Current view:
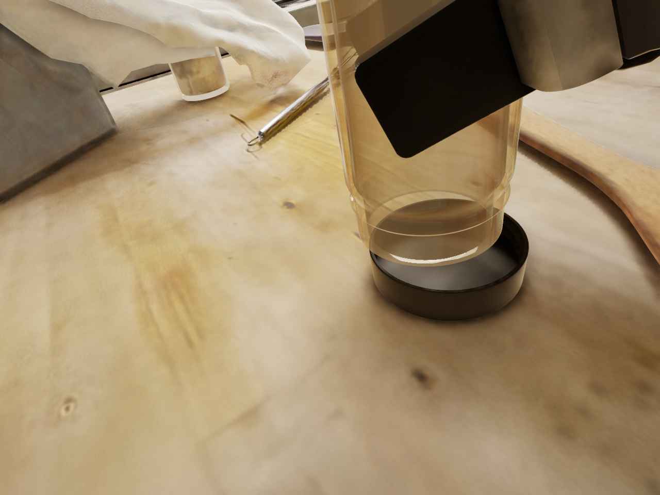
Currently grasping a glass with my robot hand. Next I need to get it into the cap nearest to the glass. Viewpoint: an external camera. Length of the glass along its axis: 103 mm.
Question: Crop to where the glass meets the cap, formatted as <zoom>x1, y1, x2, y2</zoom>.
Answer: <zoom>200, 0, 600, 400</zoom>
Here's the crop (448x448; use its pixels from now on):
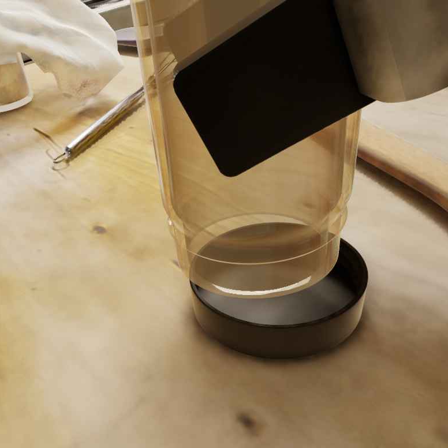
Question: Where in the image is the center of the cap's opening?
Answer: [273, 267]
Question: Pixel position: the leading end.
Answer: [254, 248]
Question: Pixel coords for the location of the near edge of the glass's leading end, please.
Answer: [253, 298]
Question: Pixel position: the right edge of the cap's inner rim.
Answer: [363, 266]
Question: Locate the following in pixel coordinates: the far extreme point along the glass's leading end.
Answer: [255, 210]
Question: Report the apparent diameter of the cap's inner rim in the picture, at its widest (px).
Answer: 170 px
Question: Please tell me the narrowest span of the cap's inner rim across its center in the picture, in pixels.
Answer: 100 px
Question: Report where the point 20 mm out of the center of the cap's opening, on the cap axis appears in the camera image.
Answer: [274, 207]
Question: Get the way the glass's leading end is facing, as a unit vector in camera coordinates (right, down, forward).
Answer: [0.17, 0.79, 0.59]
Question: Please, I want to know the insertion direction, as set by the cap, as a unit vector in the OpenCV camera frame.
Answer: [0.17, 0.78, 0.61]
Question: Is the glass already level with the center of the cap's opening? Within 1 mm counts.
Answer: no
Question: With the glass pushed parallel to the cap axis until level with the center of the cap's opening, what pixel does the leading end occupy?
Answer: [254, 264]
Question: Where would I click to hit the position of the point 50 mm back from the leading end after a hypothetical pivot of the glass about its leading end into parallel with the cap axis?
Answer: [250, 62]
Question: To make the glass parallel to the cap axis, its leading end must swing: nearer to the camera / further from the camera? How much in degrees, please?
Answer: further, 1 degree
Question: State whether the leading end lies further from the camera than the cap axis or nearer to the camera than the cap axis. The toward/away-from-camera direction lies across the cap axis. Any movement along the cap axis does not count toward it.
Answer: further
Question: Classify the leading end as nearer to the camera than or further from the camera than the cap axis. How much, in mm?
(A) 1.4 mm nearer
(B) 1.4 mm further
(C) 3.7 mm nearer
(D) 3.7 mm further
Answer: B
